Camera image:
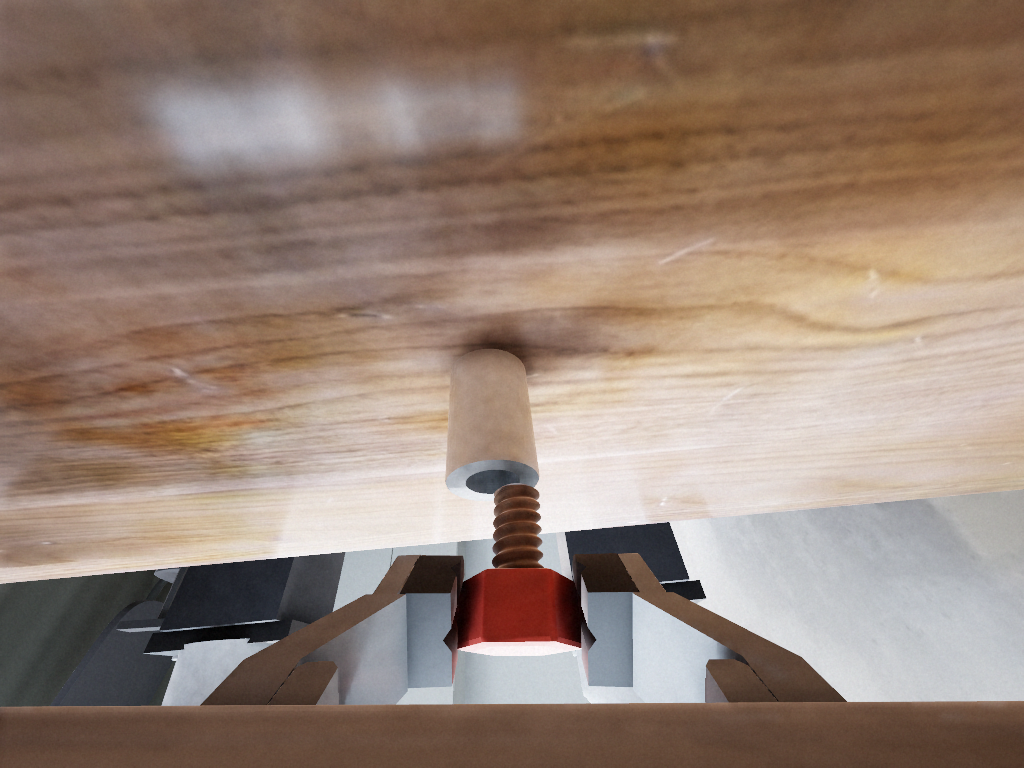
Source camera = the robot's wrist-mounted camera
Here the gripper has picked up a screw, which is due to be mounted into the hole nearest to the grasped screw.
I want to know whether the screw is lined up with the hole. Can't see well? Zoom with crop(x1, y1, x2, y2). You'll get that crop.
crop(350, 440, 630, 720)
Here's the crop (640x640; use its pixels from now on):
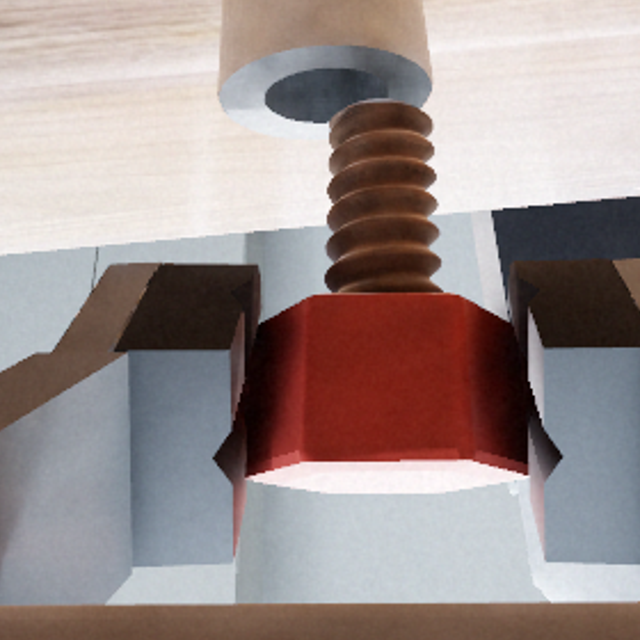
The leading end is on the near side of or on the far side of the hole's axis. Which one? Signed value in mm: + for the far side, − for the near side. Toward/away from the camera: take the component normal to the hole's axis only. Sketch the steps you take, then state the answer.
Leading end at [381, 118], hole at [326, 97]
Gap along the axis ≈ 3.0 mm
Pushed straight in, it lands at [379, 94]
Its miss has a component of 1.0 px to the far side
Scale that way ≈ 3.7 px/mm
Offset = 1.0 / 3.7 = 0.3 mm
Answer: 0.3
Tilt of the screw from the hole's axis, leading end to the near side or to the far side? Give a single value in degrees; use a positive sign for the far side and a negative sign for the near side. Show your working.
Leading end at [381, 118]
30 mm back along its center line: [385, 424]
If it were straight, that would be at [408, 424]
The difference has a component of 1.2 px to the near side
At about 1.44 px/mm, that's 1.2 / 1.44 = 0.8 mm
Its tail end leans asin(0.8 / 30) = 2° that way, so its leading end points to the far side
Answer: 2
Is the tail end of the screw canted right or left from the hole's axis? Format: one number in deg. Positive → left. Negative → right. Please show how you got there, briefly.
Leading end at [381, 118]
30 mm back along its center line: [385, 424]
If it were straight, that would be at [408, 424]
The difference has a component of 22.6 px left
At about 10.77 px/mm, that's 22.6 / 10.77 = 2.1 mm
Its tail end leans asin(2.1 / 30) = 4° that way, so its leading end points right
Answer: 4
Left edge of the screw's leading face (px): [329, 118]
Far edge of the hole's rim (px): [329, 122]
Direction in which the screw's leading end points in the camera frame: [0.00, -0.74, 0.67]
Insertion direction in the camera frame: [-0.07, -0.76, 0.65]
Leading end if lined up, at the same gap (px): [327, 121]
